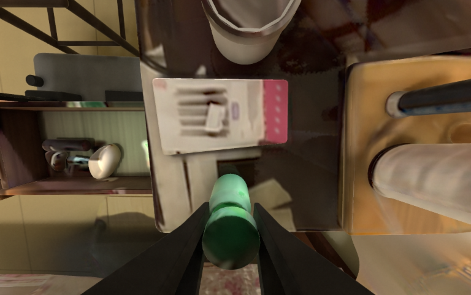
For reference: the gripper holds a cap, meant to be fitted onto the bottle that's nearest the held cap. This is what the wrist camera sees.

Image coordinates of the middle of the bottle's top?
(228, 219)

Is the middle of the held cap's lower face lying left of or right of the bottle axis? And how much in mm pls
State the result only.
right, 1.6 mm

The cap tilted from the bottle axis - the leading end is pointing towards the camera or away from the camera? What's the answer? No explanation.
away

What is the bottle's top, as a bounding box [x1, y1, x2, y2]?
[208, 200, 249, 238]

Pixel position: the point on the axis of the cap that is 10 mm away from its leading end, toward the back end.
(231, 242)

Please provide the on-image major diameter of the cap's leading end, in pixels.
52 px

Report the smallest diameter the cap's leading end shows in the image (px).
49 px

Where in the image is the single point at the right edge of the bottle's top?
(249, 220)

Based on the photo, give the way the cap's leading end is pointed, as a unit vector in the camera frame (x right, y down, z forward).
[-0.02, -0.10, 0.99]

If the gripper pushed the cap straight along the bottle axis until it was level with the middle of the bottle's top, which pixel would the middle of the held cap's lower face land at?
(231, 222)

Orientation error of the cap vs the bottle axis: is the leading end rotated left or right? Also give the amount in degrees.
left, 1°

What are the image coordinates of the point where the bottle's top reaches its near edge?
(229, 200)

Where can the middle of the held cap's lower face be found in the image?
(231, 230)

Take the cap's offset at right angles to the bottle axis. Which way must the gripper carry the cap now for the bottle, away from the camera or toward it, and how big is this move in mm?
Toward the camera, 1.5 mm.

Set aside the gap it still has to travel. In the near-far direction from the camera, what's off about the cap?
It's too far from the camera.

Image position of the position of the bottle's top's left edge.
(208, 219)

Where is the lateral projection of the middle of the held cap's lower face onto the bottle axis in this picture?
(228, 228)

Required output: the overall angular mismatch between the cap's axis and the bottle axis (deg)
3°
